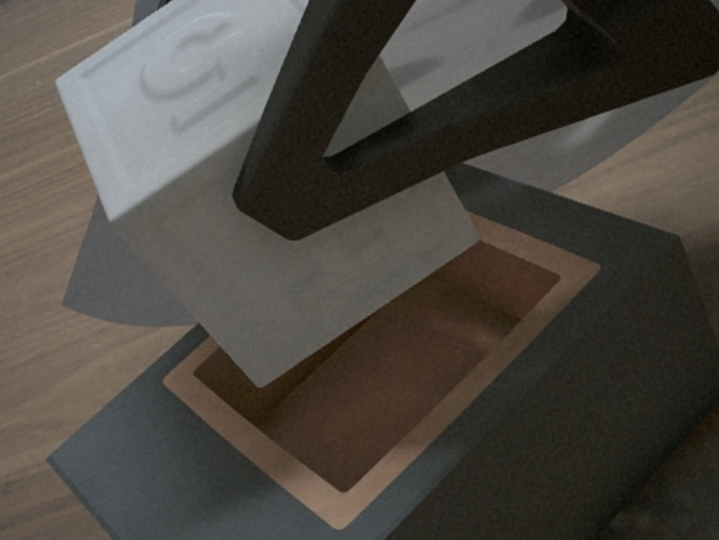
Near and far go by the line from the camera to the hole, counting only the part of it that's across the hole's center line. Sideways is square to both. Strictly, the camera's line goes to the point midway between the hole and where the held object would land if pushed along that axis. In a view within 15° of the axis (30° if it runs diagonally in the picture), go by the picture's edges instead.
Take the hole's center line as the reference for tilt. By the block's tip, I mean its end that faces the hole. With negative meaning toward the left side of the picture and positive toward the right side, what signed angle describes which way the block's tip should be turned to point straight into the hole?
-3°

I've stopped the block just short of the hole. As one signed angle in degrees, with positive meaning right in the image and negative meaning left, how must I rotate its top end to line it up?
3°

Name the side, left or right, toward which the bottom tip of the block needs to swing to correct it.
left

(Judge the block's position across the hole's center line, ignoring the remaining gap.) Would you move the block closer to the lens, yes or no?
Yes

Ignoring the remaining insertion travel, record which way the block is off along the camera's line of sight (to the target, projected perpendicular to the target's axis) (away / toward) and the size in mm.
Away, 19.7 mm

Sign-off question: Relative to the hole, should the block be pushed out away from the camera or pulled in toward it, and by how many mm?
In toward the camera, 19.7 mm

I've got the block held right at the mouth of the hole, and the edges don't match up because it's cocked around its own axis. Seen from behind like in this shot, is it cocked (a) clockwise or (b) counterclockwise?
a

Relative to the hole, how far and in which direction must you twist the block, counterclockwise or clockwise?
Twist it 18° counterclockwise.

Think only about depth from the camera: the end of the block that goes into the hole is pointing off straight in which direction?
Away from the camera
